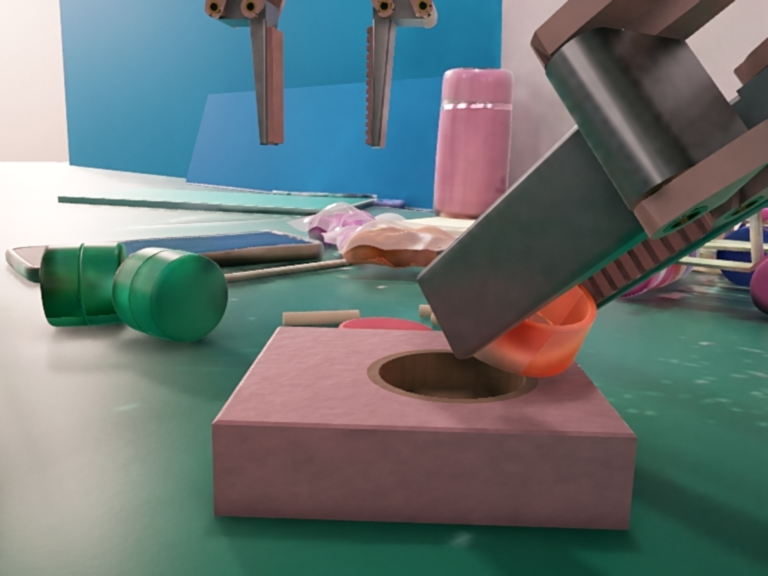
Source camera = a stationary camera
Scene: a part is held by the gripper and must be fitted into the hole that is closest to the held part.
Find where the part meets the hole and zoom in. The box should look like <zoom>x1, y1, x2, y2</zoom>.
<zoom>270, 150, 680, 560</zoom>
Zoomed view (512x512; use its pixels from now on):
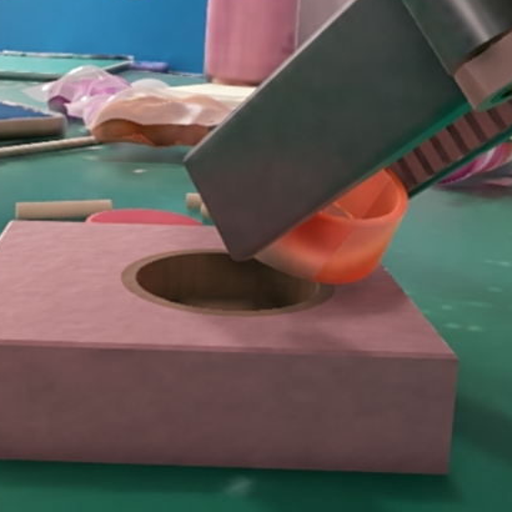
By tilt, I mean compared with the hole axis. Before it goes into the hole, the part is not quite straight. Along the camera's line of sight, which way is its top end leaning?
Toward the camera
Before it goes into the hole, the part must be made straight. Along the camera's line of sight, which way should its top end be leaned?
Away from the camera
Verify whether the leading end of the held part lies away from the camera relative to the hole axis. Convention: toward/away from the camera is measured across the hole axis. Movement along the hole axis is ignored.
Yes
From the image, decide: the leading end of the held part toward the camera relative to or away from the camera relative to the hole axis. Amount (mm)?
8 mm away
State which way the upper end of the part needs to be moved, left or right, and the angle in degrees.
Left, 16 degrees
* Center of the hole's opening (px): (226, 278)
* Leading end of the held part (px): (294, 234)
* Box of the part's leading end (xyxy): [213, 188, 376, 286]
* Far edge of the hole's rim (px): (230, 253)
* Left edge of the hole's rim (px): (134, 272)
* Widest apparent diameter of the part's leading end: 173 px
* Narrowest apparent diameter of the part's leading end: 79 px
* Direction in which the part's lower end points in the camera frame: [-0.25, 0.85, 0.45]
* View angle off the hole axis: 72 degrees
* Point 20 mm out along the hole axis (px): (230, 172)
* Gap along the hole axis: 7 mm
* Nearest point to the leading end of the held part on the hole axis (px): (227, 241)
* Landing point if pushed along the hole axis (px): (292, 270)
